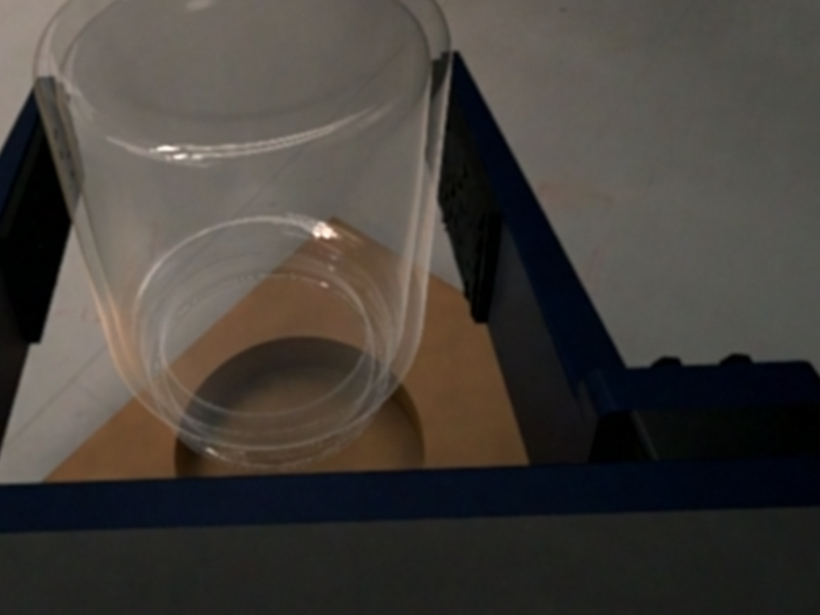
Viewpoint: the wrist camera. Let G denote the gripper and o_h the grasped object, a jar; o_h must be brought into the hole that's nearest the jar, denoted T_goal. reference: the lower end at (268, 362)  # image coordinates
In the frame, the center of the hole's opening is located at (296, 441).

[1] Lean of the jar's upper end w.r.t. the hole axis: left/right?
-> right
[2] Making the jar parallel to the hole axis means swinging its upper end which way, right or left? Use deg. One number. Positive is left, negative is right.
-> +5
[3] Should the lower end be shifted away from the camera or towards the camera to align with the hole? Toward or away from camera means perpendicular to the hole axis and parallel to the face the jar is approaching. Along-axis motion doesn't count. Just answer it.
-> towards
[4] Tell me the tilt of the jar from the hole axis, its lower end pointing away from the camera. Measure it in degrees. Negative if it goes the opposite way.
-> -1
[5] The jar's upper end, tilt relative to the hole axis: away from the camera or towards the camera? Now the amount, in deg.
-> 1° away
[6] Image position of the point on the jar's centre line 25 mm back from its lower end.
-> (263, 299)
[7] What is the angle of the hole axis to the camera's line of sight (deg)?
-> 29
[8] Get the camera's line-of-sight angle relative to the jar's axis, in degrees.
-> 35
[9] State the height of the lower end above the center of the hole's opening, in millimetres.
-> 20
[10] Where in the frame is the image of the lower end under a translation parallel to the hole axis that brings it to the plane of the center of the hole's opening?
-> (278, 402)
